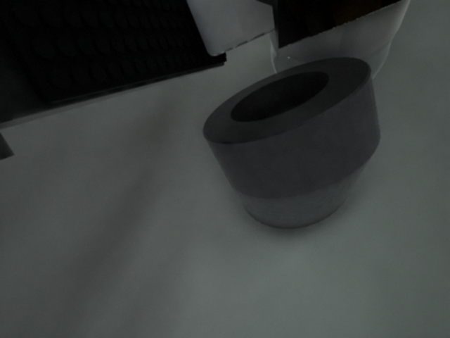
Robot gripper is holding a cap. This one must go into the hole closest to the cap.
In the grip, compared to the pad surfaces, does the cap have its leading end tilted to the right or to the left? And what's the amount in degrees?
0°

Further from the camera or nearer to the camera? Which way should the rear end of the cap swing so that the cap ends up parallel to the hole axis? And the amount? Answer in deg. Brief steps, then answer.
If it were straight, the cap would be seen about 84° from end-on
It's seen about 89° from end-on
Its rear end leans 89 - 84 = 5° further from the camera, so its leading end points nearer to the camera
Answer: Nearer, 5°

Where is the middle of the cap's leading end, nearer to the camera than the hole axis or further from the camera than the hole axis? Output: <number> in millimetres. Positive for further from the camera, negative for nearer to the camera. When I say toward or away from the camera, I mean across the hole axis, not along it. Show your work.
Leading end at (258, 36), hole at (276, 95)
Gap along the axis ≈ 20.9 mm
Pushed straight in, it lands at (278, 96)
Its miss has a component of 2.5 px nearer to the camera
Scale that way ≈ 0.89 px/mm
Offset = 2.5 / 0.89 = 2.8 mm
Answer: -2.8

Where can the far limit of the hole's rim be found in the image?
(271, 82)

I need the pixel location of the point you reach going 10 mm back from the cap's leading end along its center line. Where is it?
(247, 1)

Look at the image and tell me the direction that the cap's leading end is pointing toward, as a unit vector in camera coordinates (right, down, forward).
[0.38, 0.83, 0.40]

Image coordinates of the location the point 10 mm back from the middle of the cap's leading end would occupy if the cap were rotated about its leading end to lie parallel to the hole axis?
(246, 2)
